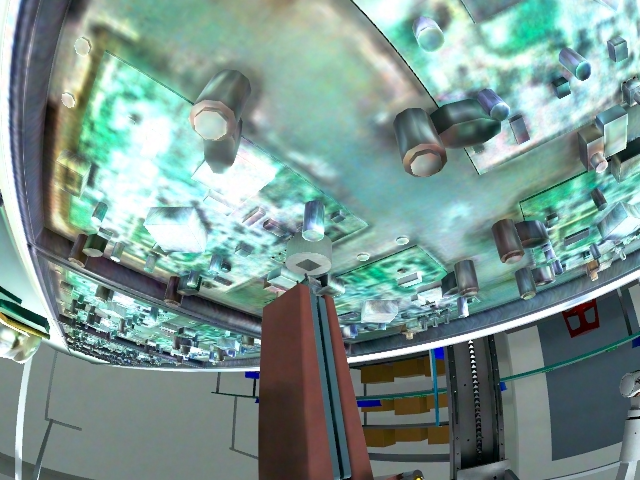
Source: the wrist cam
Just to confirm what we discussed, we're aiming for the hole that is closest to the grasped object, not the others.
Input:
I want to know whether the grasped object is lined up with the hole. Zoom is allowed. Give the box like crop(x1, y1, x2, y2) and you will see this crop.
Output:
crop(250, 240, 350, 340)
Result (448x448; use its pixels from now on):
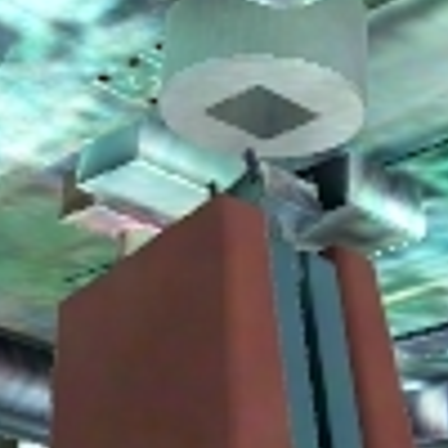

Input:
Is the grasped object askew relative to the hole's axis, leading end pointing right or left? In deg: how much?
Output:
12 deg left

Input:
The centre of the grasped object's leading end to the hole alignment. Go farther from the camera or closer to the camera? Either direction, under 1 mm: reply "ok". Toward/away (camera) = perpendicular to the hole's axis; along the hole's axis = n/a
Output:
ok

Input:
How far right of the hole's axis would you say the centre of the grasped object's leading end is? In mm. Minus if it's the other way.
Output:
0

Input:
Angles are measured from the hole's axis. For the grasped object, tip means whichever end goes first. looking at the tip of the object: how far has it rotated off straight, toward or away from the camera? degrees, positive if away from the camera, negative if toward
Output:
+16°

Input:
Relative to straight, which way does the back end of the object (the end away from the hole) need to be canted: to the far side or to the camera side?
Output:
Far side
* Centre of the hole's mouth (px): x=262, y=113
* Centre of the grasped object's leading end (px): x=258, y=180
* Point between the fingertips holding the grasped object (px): x=215, y=317
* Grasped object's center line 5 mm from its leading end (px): x=270, y=228
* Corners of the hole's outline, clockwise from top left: x=200, y=111, x=258, y=84, x=323, y=116, x=266, y=141
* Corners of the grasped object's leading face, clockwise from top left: x=207, y=185, x=250, y=146, x=310, y=174, x=267, y=211
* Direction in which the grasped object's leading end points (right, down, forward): [-0.20, -0.65, 0.73]
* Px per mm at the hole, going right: 12.2
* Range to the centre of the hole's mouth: 10.7 cm
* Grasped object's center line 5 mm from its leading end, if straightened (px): x=256, y=237
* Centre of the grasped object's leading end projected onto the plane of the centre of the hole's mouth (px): x=261, y=114
